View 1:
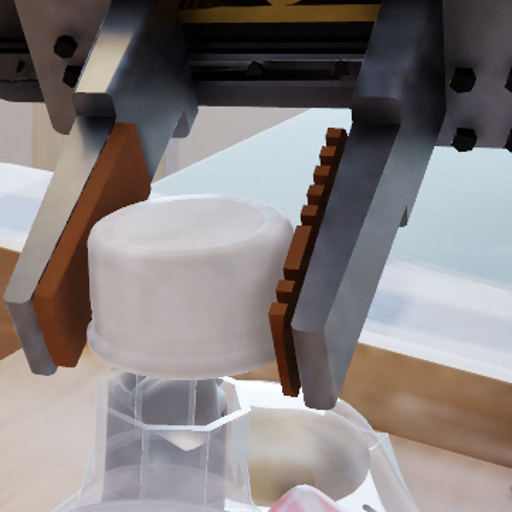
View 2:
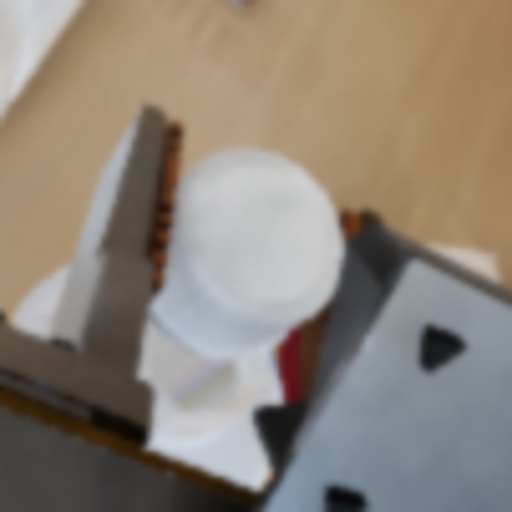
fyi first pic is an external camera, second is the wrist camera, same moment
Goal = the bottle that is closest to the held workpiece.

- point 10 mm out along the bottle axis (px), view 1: (174, 334)
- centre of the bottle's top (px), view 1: (171, 394)
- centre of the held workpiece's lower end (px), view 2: (215, 268)
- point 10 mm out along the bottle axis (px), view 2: (224, 337)
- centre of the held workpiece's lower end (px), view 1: (195, 335)
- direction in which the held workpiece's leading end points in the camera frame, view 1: [0.12, 0.93, 0.36]
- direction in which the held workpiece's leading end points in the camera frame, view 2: [-0.41, 0.29, 0.86]
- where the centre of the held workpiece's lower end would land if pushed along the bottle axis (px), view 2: (187, 294)
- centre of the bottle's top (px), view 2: (204, 352)
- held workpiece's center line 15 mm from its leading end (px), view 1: (189, 235)
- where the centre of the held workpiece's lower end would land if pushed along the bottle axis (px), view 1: (189, 425)
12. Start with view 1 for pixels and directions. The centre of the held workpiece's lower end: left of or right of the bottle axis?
right
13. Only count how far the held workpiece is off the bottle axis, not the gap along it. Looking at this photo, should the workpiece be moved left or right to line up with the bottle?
It should be moved left.
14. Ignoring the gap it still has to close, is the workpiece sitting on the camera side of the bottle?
Yes
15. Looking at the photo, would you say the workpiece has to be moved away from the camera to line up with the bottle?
Yes
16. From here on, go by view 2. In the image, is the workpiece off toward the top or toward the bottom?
Top
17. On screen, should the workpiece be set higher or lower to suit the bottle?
lower
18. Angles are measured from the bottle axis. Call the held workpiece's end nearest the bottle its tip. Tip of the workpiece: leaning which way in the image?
Left
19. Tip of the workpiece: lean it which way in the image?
Right
